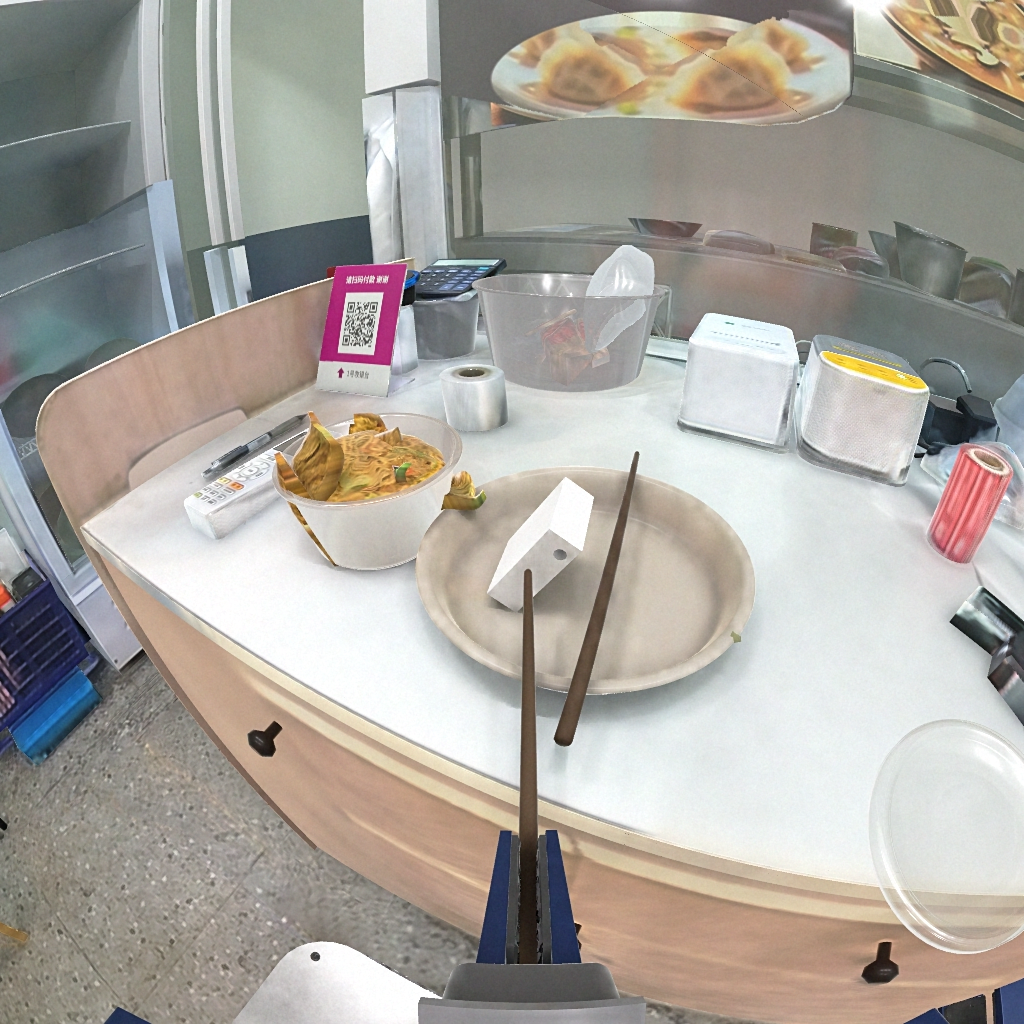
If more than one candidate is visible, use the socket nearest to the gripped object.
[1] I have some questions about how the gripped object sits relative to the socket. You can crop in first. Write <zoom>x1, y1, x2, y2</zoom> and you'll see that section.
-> <zoom>470, 510, 580, 620</zoom>
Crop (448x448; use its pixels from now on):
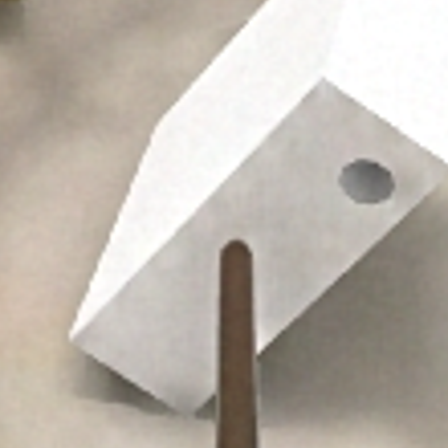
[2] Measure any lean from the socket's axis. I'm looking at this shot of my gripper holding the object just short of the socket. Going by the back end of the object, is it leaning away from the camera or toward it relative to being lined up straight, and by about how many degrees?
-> Away from the camera, 5°
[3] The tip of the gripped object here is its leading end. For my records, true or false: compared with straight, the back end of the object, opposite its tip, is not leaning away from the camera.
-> False
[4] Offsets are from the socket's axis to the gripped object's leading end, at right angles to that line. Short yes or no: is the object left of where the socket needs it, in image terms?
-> Yes
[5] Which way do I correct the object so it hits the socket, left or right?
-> right
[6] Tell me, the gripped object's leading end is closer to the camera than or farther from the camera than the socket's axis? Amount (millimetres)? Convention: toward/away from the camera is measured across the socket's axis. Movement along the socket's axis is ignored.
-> 4.8 mm farther
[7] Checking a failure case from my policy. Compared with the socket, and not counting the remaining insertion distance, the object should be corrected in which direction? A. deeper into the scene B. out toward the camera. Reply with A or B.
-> B
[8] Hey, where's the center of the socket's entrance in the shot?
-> (366, 182)
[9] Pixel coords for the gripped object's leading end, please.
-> (236, 245)
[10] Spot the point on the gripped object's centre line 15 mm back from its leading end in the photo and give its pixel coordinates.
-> (236, 343)
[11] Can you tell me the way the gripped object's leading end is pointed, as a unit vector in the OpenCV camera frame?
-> [0.02, -0.67, 0.74]
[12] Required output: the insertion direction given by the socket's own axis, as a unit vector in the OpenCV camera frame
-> [0.24, -0.55, 0.80]
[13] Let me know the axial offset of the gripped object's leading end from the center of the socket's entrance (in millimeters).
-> 12.6
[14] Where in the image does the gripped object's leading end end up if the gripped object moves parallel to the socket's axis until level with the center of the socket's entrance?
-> (258, 180)
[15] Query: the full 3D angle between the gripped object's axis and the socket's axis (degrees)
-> 15
